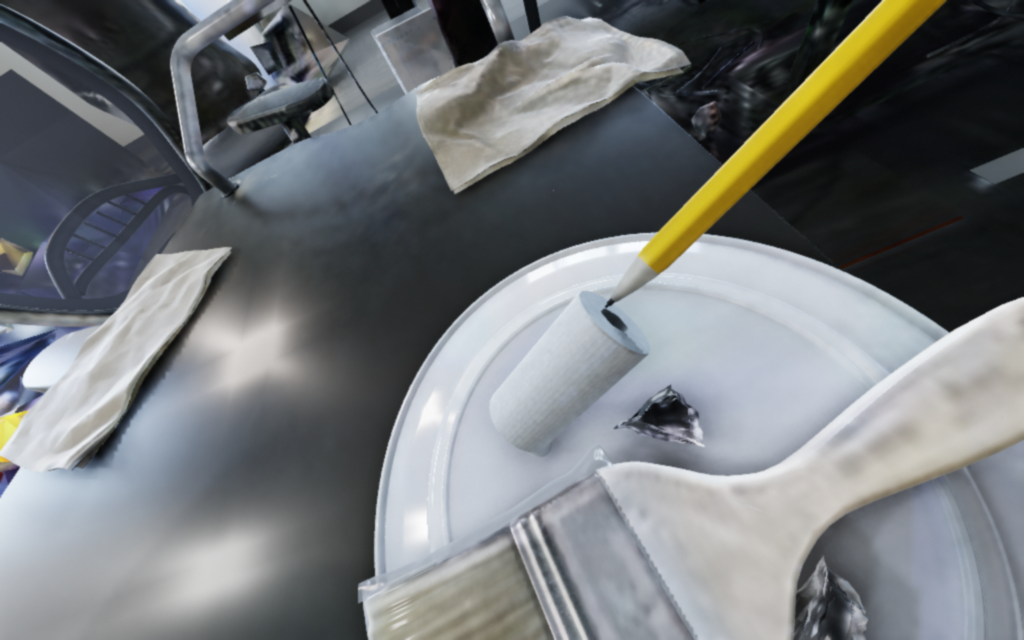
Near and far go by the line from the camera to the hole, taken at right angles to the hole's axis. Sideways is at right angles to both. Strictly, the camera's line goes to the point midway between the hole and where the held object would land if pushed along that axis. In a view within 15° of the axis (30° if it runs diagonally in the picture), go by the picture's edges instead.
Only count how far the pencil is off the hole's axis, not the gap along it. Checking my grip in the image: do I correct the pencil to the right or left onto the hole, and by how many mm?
Right, 3.7 mm
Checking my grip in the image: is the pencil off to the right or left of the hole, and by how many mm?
Left, 3.7 mm
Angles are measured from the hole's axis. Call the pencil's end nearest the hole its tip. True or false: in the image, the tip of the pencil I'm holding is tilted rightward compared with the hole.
False
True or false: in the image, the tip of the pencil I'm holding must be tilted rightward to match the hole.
True
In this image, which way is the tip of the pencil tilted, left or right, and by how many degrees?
Left, 2 degrees
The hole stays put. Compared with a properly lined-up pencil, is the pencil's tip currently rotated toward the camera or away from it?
The tip is rotated 5° toward the camera.
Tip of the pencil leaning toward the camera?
Yes
